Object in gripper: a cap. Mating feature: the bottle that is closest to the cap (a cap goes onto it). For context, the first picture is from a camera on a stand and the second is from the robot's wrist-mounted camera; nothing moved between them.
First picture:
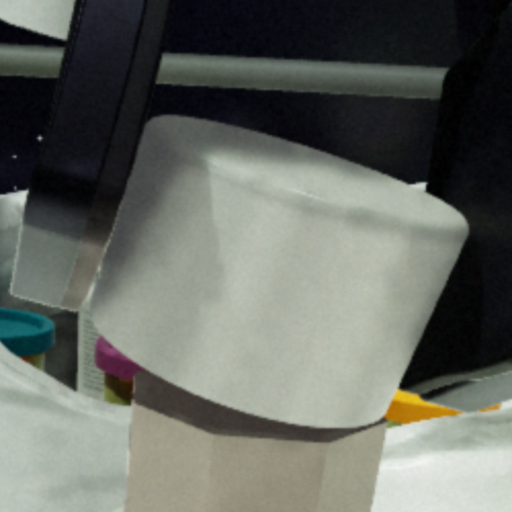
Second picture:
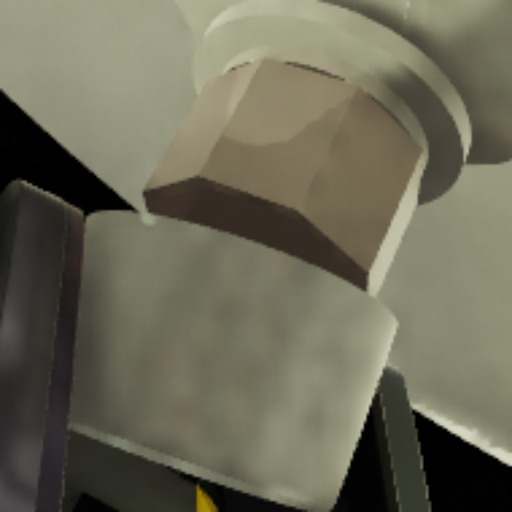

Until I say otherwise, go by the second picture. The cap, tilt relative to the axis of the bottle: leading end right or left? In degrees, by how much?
7° left
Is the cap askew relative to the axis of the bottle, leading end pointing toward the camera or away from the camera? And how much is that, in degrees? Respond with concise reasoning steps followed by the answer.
If it were straight, the cap would be seen about 66° from end-on
It's seen about 78° from end-on
Its back end leans 78 - 66 = 12° away from the camera, so its leading end points toward the camera
So: 12° toward
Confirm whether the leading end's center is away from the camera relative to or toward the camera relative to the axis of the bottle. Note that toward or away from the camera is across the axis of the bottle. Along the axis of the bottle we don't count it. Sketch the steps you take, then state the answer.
The second picture: leading end at (239, 278), bottle at (255, 258)
The first picture: leading end at (237, 347), bottle at (254, 393)
Let g be the gap along the axis, d the offset away from the second picture's camera, and s the offset to the right in the second picture
s ≈ -0.4 mm
In the second picture it looks 2.3 mm out along the axis: 0.9 g + 0.43 d = 2.3
In the first picture it looks 4.3 mm out along the axis: 0.96 g - 0.23 d + 0.18 s = 4.3
Solving: g = 3.9 mm, d = -2.8 mm
So: toward
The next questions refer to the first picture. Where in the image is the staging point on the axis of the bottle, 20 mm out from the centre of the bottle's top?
(281, 179)
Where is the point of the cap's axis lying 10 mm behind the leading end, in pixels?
(275, 250)
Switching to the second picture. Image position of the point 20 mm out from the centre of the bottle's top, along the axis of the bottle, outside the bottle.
(161, 438)
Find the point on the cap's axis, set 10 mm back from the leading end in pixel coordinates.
(203, 380)
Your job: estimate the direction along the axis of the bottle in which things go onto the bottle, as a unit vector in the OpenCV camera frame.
[0.45, -0.75, 0.48]
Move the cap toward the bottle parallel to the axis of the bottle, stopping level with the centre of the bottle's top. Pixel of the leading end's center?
(256, 244)
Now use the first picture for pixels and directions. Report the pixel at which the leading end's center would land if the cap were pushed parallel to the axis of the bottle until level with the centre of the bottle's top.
(233, 385)
